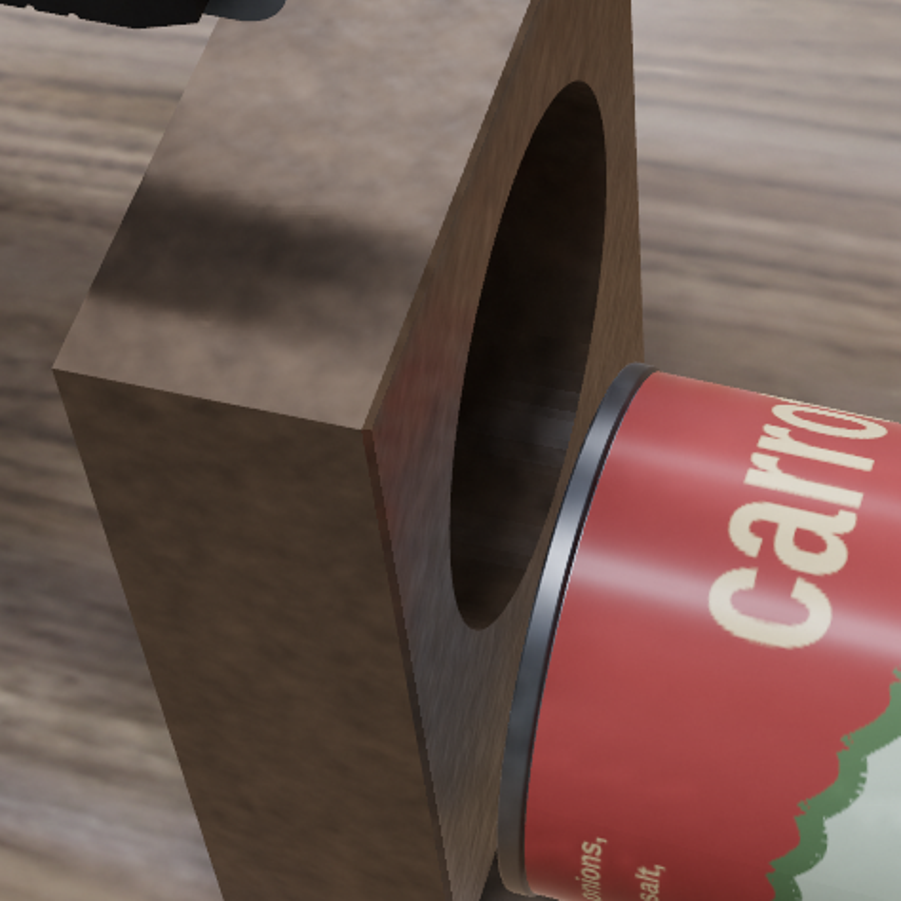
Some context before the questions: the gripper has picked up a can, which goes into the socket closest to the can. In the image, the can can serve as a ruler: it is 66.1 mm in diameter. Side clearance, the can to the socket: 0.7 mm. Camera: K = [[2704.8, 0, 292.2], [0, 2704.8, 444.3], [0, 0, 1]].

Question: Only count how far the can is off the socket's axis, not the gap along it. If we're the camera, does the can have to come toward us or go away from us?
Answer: toward us
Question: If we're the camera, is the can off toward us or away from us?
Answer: away from us
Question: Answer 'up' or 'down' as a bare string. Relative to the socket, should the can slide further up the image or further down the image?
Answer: up
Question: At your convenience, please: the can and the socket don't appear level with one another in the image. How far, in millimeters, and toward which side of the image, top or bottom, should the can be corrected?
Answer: Toward the top, 31.0 mm
